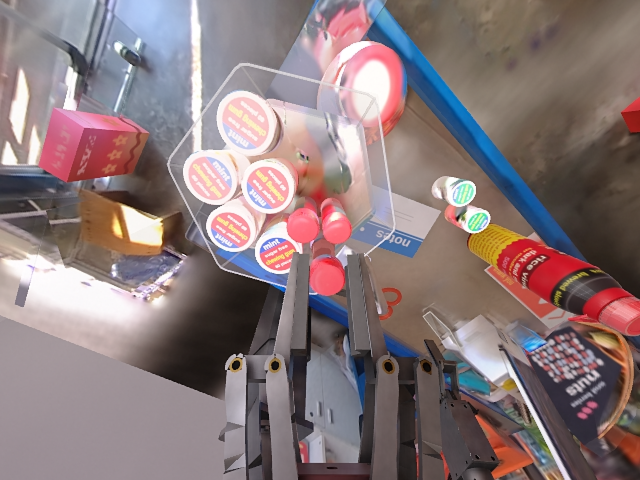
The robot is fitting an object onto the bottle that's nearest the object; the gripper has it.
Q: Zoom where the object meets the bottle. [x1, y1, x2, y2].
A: [270, 200, 370, 300]
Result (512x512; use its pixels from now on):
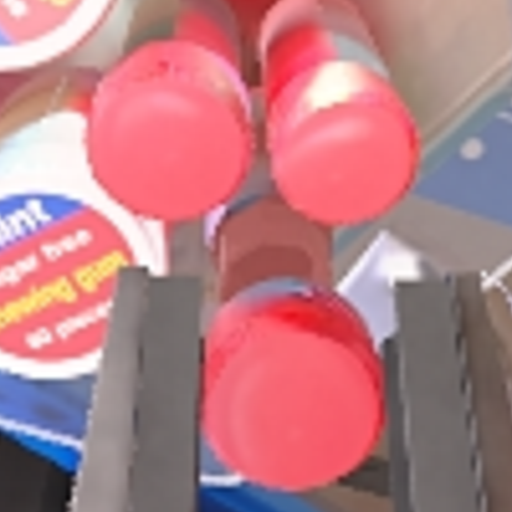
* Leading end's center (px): (288, 360)
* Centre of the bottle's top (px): (275, 287)
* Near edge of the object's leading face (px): (280, 277)
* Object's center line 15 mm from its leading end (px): (292, 398)
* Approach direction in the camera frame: [-0.03, -0.41, 0.91]
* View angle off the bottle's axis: 29°
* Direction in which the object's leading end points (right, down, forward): [-0.01, -0.24, 0.97]
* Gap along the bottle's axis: 38.8 mm
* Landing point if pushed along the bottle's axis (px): (277, 254)
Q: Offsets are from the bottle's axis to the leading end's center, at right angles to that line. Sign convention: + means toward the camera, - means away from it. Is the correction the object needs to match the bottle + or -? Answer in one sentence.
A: The correction is -.
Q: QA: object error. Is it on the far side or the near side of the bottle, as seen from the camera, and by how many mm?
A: Near side, 7.5 mm
